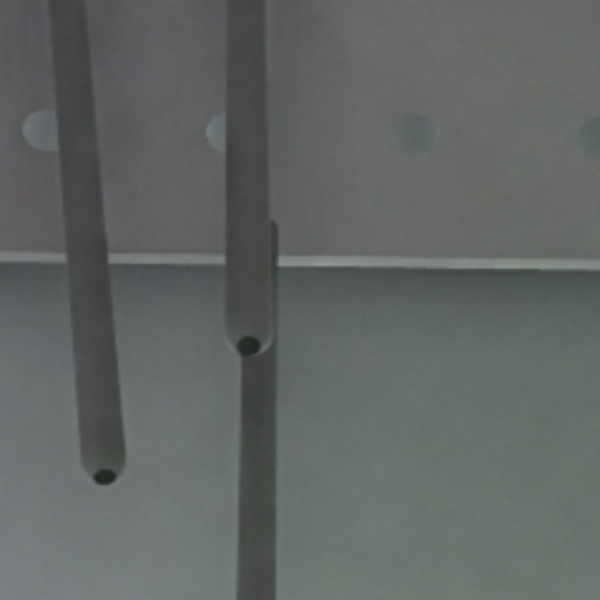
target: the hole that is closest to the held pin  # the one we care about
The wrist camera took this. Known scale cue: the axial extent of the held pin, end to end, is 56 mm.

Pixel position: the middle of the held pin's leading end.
[261, 221]

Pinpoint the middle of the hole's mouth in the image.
[230, 132]

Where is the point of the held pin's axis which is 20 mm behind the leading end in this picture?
[257, 517]

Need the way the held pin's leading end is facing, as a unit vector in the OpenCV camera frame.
[0.05, -0.67, 0.74]

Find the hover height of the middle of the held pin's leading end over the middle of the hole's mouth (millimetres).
12.6 mm

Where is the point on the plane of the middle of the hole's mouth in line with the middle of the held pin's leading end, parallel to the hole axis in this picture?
[259, 94]

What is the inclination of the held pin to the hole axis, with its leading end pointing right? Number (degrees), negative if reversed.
+1

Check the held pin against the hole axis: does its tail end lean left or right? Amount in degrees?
left, 1°

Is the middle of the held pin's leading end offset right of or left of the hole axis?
right

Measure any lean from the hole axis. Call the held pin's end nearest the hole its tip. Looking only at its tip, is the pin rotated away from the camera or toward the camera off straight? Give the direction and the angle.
Toward the camera, 8°

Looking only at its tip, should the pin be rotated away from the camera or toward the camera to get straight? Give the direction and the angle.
Away from the camera, 8°

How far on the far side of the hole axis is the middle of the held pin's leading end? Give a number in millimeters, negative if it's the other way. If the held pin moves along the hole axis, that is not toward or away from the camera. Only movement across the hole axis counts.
-2.3

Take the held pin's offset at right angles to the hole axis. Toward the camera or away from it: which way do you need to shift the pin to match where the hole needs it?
Away
